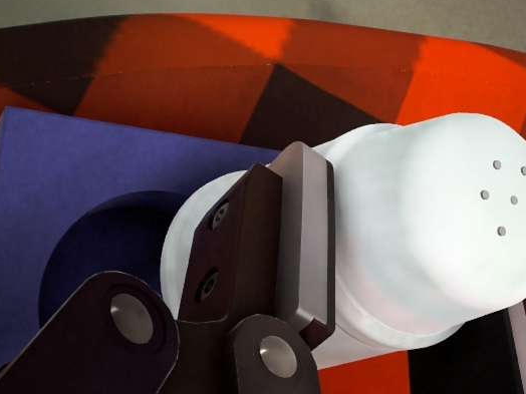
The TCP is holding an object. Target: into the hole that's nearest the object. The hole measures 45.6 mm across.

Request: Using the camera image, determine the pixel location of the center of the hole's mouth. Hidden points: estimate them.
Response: (156, 301)
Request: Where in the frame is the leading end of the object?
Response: (257, 276)
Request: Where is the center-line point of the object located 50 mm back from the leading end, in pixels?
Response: (411, 231)
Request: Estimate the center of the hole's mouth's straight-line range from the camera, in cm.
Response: 18.8 cm
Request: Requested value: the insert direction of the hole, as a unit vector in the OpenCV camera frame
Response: [-0.44, 0.27, 0.86]
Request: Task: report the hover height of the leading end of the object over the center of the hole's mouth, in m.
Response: 0.0075 m
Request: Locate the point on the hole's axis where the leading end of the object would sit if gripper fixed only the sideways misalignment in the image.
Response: (167, 298)
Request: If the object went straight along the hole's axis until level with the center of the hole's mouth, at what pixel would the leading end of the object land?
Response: (243, 280)
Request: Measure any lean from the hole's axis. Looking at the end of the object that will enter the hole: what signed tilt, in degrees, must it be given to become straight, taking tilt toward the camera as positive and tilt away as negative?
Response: -8°
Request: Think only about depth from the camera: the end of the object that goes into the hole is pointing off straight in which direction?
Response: Toward the camera
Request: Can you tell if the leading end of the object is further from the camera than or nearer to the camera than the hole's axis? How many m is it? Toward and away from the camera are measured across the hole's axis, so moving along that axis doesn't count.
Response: Further, 0.0192 m
